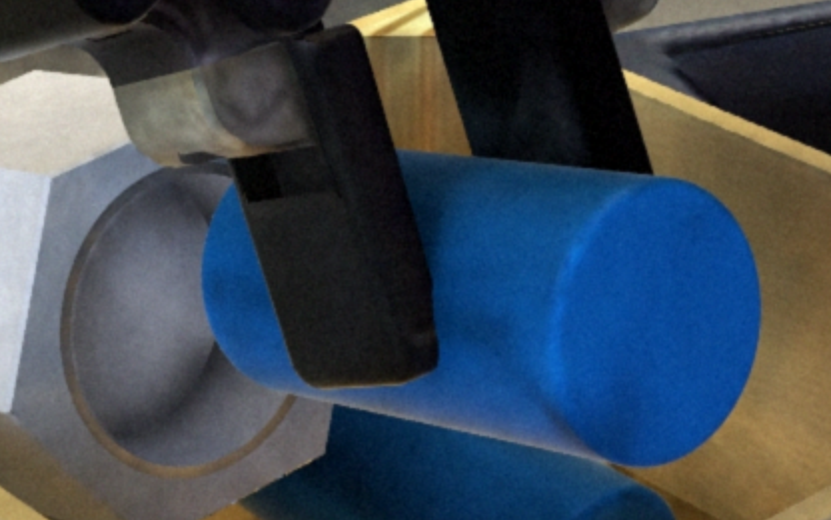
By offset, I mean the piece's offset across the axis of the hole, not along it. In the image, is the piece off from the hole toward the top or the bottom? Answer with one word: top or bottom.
top
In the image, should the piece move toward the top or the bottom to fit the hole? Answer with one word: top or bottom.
bottom
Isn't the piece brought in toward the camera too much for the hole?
No
